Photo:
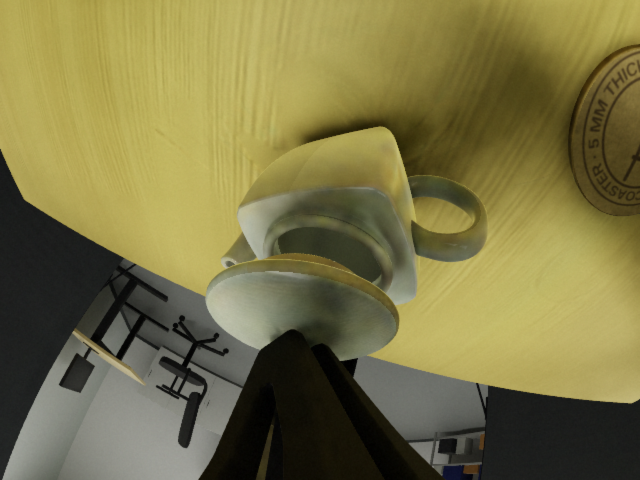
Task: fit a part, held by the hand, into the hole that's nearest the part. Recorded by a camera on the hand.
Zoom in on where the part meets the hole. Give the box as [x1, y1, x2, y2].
[190, 140, 440, 390]
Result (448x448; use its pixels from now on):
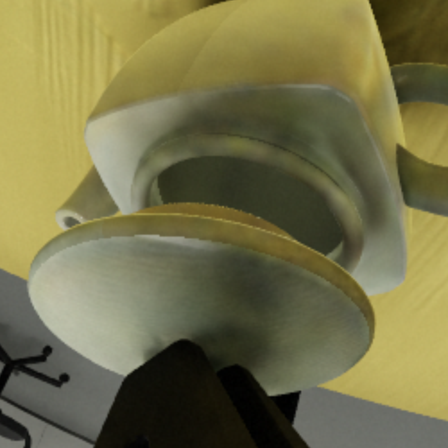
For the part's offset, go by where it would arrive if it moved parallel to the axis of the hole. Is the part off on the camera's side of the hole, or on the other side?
the camera's side
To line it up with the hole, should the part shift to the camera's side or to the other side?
the other side
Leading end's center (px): x=207, y=270
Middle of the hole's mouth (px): x=240, y=235
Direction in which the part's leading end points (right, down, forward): [0.11, -0.73, 0.67]
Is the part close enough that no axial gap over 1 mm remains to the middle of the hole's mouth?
No
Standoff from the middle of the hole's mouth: 14.6 mm
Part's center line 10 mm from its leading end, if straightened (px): x=188, y=319
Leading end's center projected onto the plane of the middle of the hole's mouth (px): x=230, y=208
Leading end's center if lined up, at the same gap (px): x=219, y=296
